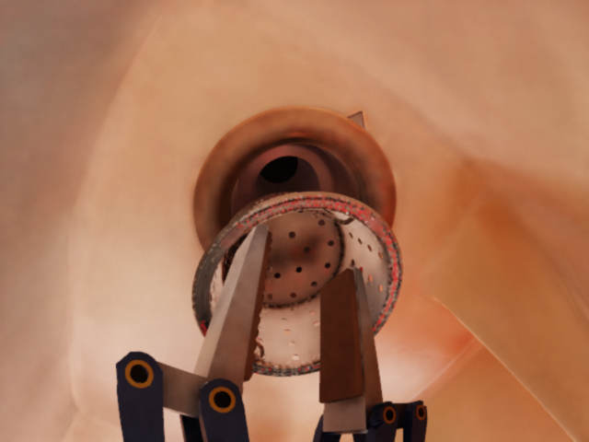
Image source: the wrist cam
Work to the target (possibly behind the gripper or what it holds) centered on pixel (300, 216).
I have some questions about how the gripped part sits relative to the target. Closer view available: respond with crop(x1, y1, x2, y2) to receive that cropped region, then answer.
crop(110, 30, 430, 350)
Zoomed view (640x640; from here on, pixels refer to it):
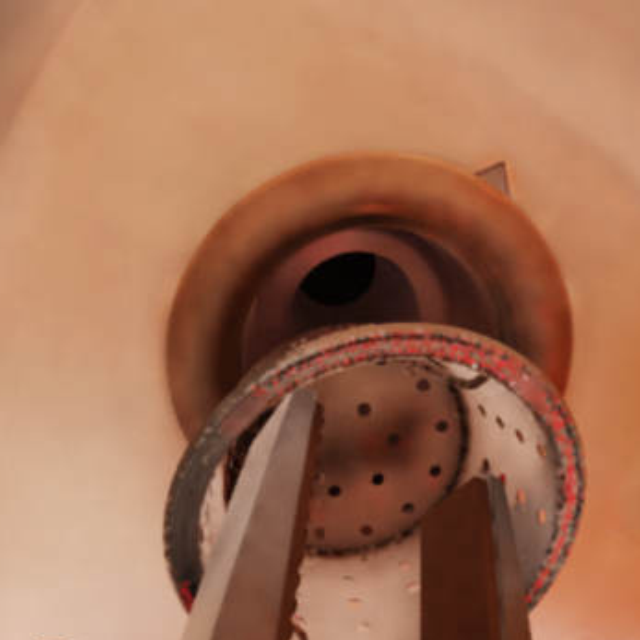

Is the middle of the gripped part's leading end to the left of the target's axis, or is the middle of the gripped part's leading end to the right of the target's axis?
left

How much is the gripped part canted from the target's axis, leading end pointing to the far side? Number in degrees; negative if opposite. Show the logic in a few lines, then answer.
Leading end at (348, 450)
30 mm back along its center line: (378, 514)
If it were straight, that would be at (362, 524)
The difference has a component of 4.6 px to the near side
At about 4.07 px/mm, that's 4.6 / 4.07 = 1.1 mm
Its back end leans asin(1.1 / 30) = 2° that way, so its leading end points to the far side
So: 2

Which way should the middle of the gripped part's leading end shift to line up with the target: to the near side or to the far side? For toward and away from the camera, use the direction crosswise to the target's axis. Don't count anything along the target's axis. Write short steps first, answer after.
Leading end at (348, 450), target at (380, 373)
Gap along the axis ≈ 15.2 mm
Pushed straight in, it lands at (343, 423)
Its miss has a component of 37.5 px to the far side
Scale that way ≈ 3.44 px/mm
Offset = 37.5 / 3.44 = 10.9 mm
So: near side

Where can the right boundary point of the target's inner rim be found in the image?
(539, 328)

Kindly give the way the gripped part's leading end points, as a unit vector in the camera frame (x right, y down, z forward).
[-0.23, -0.30, 0.93]

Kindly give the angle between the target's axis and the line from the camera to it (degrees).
22°
